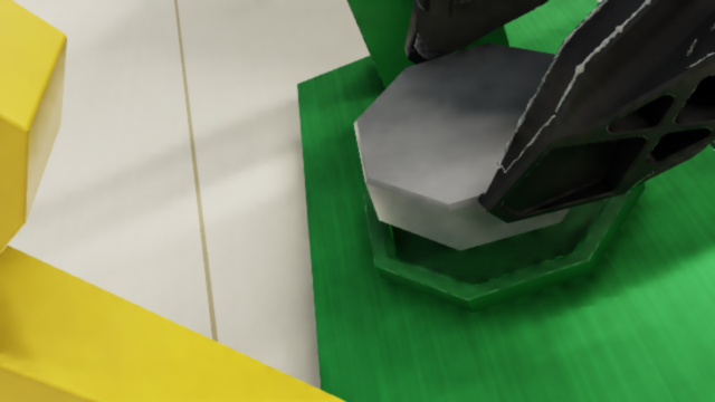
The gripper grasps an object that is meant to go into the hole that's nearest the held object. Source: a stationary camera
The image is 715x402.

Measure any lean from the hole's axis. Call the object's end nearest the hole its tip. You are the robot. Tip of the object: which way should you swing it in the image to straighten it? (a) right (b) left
a

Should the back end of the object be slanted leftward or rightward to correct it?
It should be slanted leftward.

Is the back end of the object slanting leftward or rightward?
It slants rightward.

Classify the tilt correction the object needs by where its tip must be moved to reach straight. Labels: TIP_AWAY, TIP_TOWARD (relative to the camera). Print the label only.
TIP_TOWARD

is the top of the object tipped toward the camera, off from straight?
yes
